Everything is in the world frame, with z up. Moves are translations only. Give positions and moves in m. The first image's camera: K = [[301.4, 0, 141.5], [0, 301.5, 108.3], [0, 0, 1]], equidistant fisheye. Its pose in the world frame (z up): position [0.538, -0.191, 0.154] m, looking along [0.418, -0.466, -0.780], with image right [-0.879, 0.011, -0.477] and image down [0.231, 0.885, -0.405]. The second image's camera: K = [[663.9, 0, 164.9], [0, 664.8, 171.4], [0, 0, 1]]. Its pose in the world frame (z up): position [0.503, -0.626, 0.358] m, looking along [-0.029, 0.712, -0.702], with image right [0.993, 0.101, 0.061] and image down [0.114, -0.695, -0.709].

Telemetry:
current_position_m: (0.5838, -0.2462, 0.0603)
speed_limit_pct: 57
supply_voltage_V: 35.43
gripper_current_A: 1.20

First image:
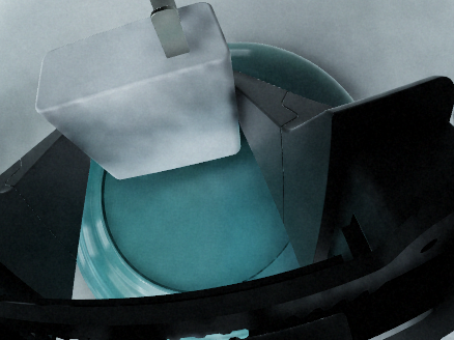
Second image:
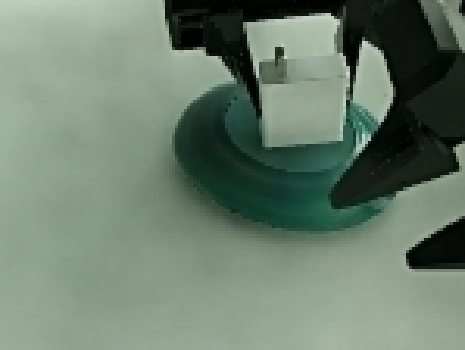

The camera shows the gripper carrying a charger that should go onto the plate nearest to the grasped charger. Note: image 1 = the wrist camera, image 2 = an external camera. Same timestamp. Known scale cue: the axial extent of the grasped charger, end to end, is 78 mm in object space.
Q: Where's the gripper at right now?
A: (0.5838, -0.2462, 0.0603)
